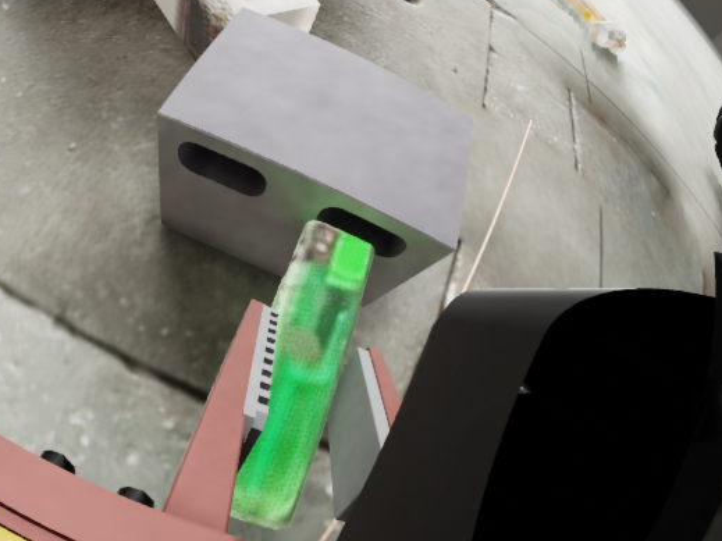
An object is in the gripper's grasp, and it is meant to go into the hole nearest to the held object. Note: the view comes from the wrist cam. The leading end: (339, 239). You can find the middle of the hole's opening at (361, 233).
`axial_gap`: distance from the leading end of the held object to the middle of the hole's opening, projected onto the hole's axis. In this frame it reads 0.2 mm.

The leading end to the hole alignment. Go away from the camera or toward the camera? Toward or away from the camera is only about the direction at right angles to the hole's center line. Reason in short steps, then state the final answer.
Leading end at (339, 239), hole at (361, 233)
Gap along the axis ≈ 0.2 mm
Pushed straight in, it lands at (339, 239)
Its miss has a component of 11.9 px away from the camera
Scale that way ≈ 1.78 px/mm
Offset = 11.9 / 1.78 = 6.7 mm
Answer: toward

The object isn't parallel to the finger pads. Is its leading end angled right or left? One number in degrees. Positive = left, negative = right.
0
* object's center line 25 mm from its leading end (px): (313, 317)
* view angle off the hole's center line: 59°
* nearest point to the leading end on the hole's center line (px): (361, 234)
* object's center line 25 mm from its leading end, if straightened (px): (312, 317)
